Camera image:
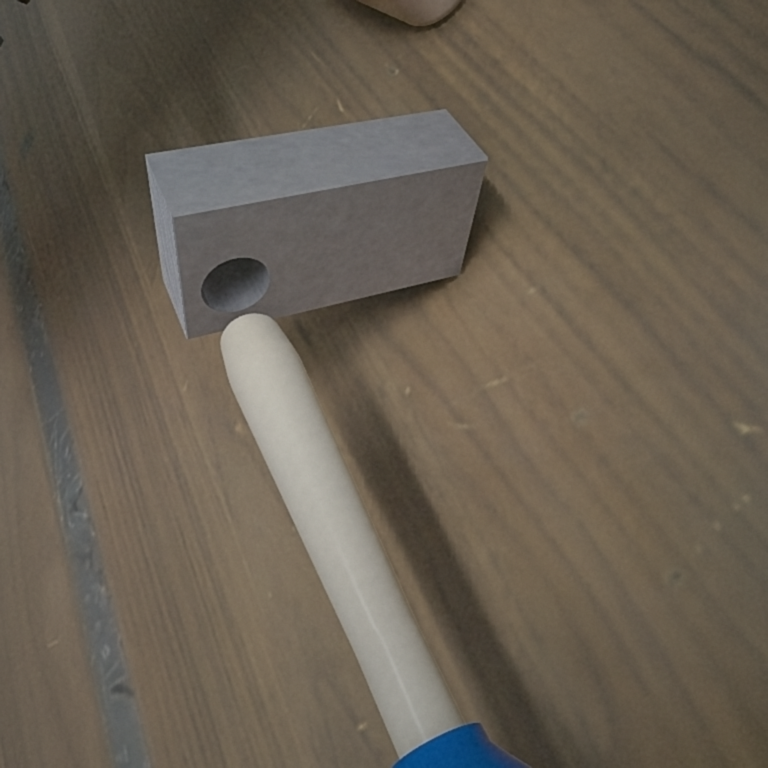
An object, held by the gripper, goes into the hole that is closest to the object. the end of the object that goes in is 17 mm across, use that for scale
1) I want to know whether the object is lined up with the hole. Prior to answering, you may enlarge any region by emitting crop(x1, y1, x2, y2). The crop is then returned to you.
crop(30, 160, 430, 560)
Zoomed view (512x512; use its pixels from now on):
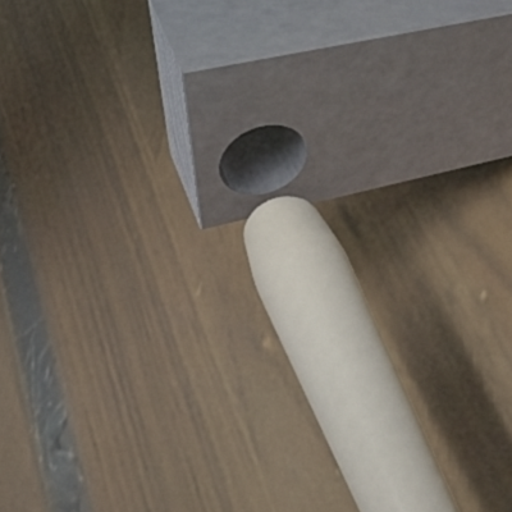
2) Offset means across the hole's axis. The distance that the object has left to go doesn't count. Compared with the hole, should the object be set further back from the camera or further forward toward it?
Further back
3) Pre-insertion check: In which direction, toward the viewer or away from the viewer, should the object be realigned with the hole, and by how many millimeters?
Away from the viewer, 3 mm
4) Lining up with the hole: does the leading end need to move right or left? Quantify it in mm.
Right, 2 mm
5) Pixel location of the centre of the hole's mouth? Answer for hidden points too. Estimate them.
(263, 160)
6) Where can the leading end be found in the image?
(277, 217)
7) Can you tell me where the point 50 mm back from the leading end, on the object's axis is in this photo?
(372, 429)
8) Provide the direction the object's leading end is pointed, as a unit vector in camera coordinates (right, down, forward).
[-0.40, -0.72, 0.57]
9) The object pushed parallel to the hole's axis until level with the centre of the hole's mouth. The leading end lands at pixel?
(249, 156)
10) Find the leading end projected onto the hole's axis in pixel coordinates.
(292, 221)
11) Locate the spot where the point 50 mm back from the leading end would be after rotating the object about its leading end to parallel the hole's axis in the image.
(376, 430)
